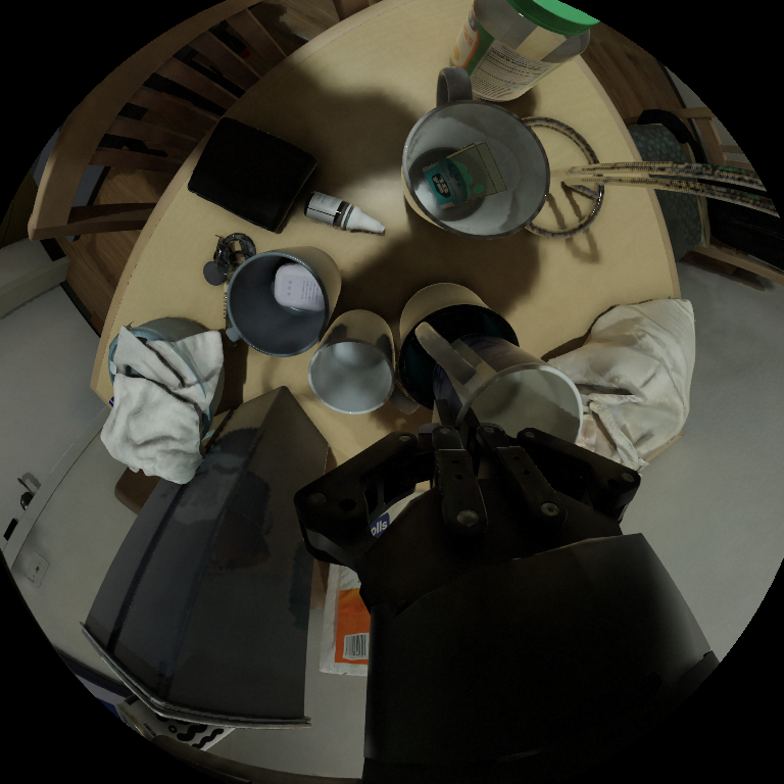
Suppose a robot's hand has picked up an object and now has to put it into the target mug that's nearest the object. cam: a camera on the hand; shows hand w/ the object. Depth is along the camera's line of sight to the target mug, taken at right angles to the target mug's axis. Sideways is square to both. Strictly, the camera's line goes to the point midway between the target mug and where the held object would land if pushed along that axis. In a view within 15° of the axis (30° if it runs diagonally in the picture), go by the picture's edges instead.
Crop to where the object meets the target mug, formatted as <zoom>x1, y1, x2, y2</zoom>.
<zoom>350, 270, 600, 520</zoom>
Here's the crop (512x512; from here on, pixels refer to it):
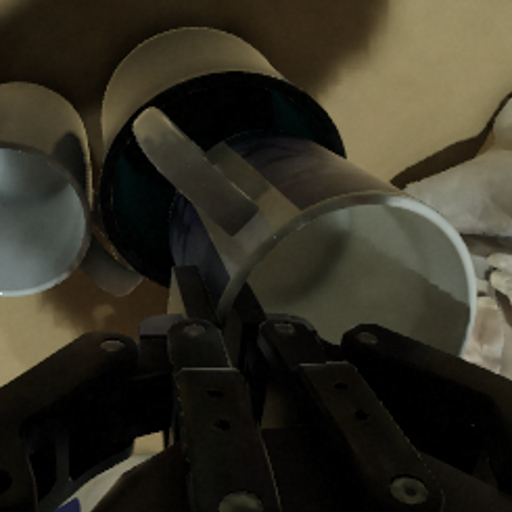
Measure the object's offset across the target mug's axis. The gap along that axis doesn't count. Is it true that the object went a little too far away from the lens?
Yes
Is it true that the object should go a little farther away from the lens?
No
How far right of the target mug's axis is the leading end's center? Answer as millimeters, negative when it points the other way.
8
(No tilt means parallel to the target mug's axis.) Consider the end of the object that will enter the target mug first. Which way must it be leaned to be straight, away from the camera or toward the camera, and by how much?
Toward the camera, 12.0°
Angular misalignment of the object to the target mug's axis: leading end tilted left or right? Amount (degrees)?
6.2° left
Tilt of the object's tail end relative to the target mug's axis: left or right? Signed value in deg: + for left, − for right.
-6.2
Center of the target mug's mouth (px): [228, 197]
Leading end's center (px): [261, 223]
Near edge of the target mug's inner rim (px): [181, 96]
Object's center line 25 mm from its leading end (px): [280, 245]
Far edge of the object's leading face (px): [294, 298]
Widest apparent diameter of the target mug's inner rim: 231 px
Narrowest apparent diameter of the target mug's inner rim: 199 px
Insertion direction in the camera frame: [0.00, -0.56, 0.83]
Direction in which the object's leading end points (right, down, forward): [0.00, -0.36, 0.93]
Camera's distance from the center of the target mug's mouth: 24.2 cm
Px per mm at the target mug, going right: 2.5
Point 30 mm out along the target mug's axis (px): [245, 238]
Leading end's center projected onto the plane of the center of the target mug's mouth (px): [255, 209]
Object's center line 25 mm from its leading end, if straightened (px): [278, 260]
